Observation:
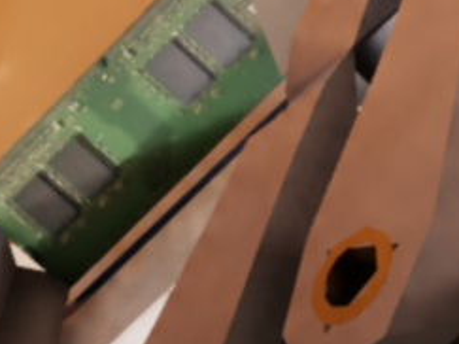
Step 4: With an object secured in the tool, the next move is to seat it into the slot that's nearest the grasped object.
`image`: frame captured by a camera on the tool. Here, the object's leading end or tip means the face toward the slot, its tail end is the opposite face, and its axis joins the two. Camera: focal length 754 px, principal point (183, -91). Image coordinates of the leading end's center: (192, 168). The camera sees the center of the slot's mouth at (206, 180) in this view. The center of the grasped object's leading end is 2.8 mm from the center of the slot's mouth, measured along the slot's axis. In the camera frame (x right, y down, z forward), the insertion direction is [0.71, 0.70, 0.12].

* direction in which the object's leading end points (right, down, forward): [0.72, 0.69, 0.12]
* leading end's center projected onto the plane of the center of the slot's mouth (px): (202, 178)
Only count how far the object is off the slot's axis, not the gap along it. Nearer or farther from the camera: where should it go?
nearer
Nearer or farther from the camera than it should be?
farther
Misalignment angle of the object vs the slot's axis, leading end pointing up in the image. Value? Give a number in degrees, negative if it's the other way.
+1
